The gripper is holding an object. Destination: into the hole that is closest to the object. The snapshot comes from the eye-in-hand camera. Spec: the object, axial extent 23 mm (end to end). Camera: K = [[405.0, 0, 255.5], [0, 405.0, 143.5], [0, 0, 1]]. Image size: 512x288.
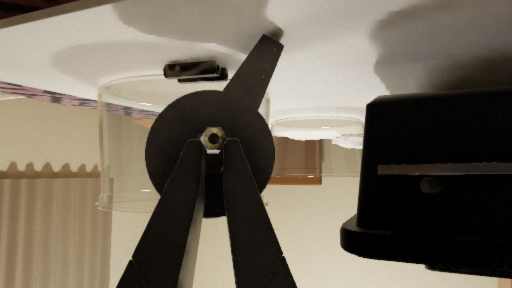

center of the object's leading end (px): [212, 144]
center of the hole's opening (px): [211, 153]
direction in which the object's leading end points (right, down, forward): [-0.12, 0.06, 0.99]
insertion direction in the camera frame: [-0.11, 0.07, 0.99]
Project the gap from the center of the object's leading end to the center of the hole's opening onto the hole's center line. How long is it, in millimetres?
Hard to tell when looking along the axis: probably 2 to 15 mm. A side view would settle it.
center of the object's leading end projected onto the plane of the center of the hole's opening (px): [212, 145]
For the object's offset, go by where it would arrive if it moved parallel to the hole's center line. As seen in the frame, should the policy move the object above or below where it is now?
Below
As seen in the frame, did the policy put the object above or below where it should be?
Above
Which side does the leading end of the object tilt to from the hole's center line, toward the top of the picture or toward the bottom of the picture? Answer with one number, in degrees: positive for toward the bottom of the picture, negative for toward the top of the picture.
-0.8
